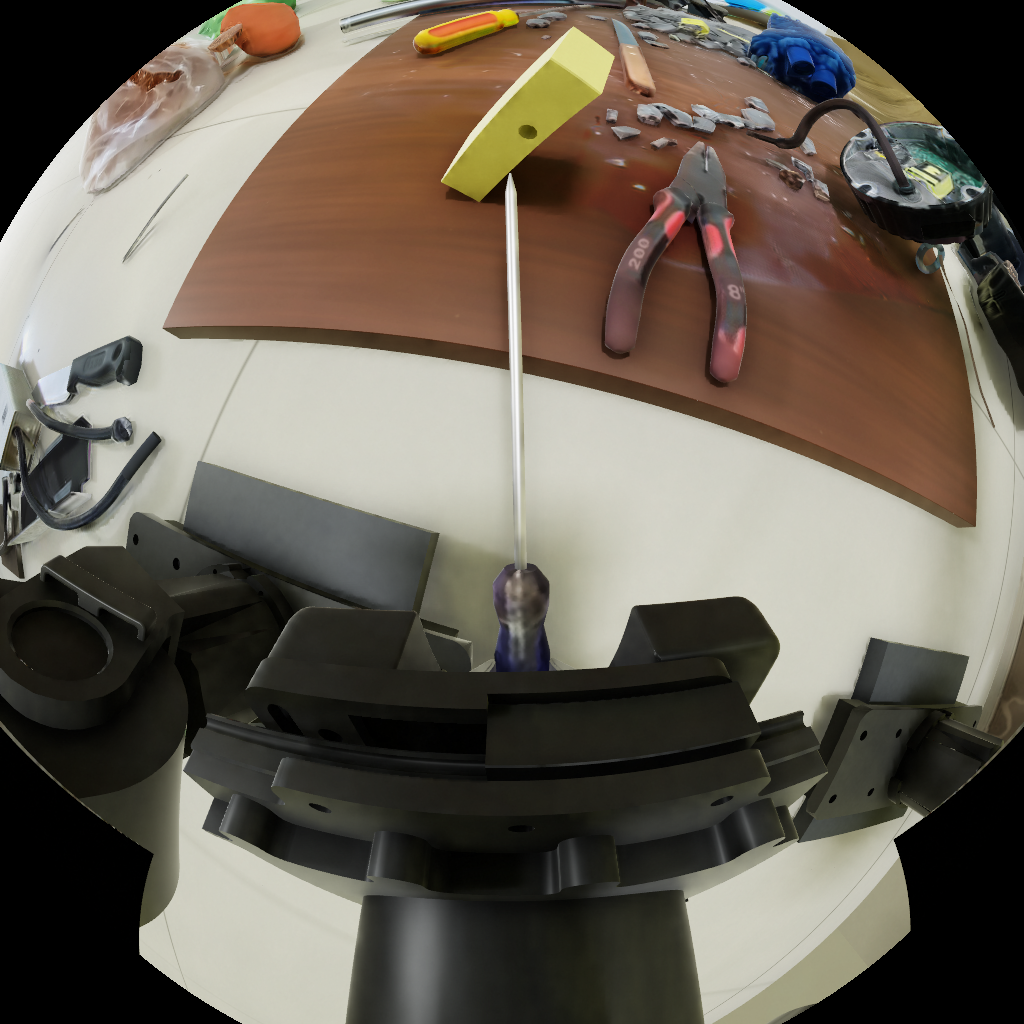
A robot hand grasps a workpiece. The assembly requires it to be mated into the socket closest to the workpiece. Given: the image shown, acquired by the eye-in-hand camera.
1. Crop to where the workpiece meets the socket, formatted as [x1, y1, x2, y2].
[450, 100, 580, 230]
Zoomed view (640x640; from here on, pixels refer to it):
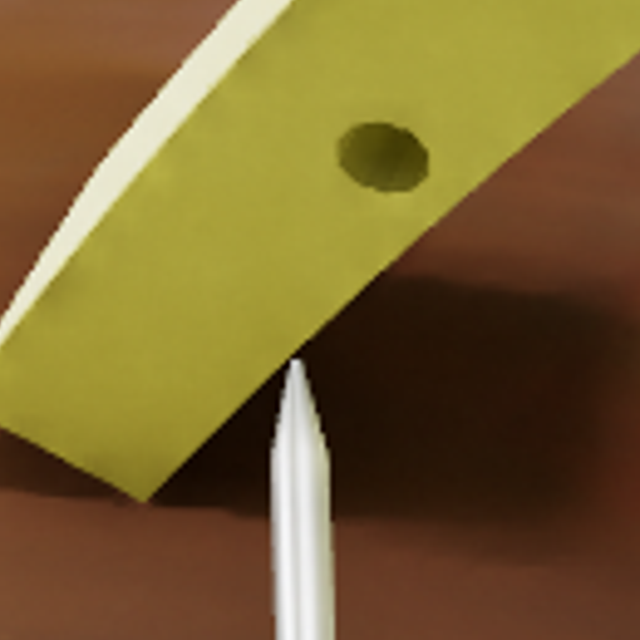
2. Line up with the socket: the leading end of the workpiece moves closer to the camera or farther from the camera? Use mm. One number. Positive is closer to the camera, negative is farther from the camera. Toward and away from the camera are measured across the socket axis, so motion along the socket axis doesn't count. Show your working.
Leading end at (296, 361), socket at (383, 158)
Gap along the axis ≈ 31.5 mm
Pushed straight in, it lands at (389, 173)
Its miss has a component of 11.8 px farther from the camera
Scale that way ≈ 8.36 px/mm
Offset = 11.8 / 8.36 = 1.4 mm
=> 1.4
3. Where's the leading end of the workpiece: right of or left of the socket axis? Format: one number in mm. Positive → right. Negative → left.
1.0
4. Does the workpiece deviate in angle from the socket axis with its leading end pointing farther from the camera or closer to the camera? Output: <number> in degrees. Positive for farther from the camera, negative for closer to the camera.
-8
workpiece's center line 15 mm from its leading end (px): (301, 503)
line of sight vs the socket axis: 35°
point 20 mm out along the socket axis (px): (325, 271)
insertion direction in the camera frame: [0.25, -0.97, 0.04]
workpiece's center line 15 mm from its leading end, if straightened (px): (244, 472)
